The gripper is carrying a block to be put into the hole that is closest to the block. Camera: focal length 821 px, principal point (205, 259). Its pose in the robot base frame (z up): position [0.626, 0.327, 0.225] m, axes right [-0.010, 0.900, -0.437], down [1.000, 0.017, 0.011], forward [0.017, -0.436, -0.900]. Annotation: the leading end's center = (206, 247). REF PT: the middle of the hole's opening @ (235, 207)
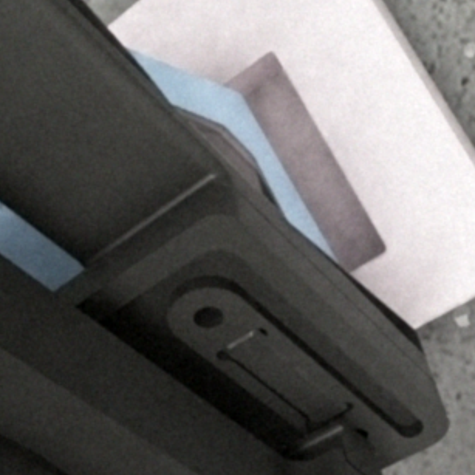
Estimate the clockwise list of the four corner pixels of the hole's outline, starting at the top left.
(105, 171), (272, 48), (388, 250), (200, 359)
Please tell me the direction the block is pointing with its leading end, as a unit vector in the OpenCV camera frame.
[0.44, -0.02, 0.90]
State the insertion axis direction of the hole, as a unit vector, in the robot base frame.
[0.00, 0.00, -1.00]
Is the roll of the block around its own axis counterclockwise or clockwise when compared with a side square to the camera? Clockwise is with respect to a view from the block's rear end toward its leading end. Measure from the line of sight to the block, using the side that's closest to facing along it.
counterclockwise
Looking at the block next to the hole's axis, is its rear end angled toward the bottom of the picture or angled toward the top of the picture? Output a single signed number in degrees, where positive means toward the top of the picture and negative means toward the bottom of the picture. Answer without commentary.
-1
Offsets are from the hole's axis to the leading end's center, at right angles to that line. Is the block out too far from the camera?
Yes
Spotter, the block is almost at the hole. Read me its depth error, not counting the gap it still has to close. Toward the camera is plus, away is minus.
-6 mm
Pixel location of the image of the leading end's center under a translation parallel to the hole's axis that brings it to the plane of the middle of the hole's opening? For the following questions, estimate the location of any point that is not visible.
(212, 247)
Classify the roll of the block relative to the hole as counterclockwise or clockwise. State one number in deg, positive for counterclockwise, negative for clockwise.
+1
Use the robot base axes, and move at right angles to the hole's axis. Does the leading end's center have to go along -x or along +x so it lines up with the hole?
-x
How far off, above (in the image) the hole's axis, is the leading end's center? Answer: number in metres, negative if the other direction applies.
-0.010
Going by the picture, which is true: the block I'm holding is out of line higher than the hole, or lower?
lower
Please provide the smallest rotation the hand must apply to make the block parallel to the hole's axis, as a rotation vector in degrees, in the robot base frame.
[0, -1, 0]
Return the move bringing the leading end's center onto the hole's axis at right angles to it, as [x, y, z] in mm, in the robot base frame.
[-10.0, 6.5, 0.0]
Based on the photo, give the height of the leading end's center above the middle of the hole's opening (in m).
0.003
